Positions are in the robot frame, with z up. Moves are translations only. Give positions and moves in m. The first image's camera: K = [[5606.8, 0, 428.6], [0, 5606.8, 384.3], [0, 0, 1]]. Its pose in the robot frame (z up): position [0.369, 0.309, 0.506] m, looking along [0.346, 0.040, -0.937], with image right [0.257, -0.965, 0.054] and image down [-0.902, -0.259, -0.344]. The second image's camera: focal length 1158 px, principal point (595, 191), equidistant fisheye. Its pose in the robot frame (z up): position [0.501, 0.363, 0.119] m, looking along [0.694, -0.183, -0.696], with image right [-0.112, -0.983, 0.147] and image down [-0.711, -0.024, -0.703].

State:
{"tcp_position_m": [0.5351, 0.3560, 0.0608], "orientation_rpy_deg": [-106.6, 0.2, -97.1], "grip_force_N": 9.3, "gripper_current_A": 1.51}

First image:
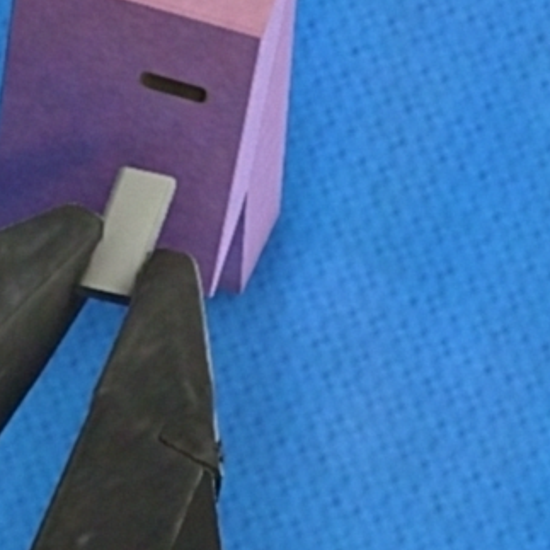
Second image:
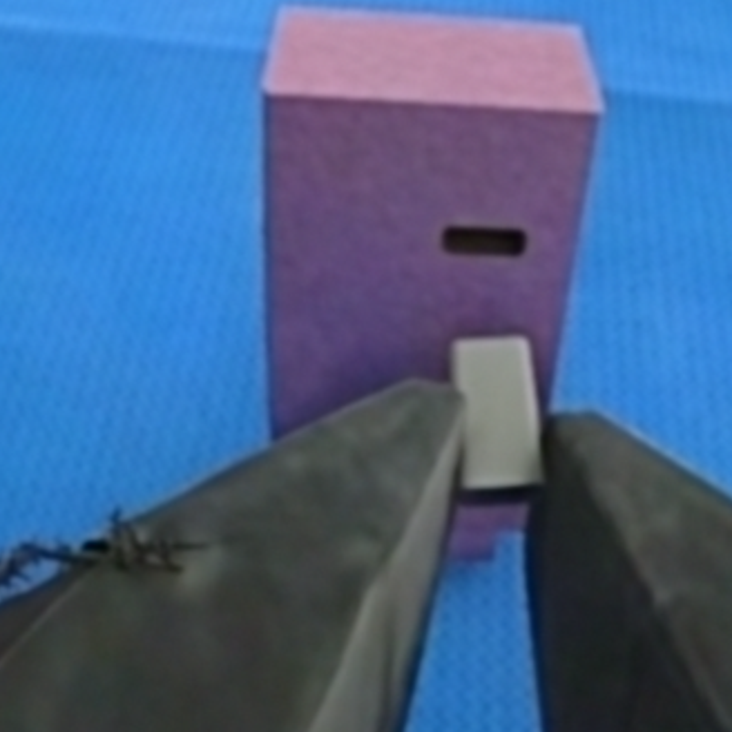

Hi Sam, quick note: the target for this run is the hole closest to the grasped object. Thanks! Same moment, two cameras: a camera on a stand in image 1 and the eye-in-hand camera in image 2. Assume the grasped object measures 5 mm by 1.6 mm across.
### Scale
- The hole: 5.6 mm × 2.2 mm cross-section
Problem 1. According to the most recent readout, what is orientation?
[-106.6, 0.2, -97.1]
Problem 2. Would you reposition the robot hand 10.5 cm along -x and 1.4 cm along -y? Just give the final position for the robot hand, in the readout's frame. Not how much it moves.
[0.4301, 0.3420, 0.0608]
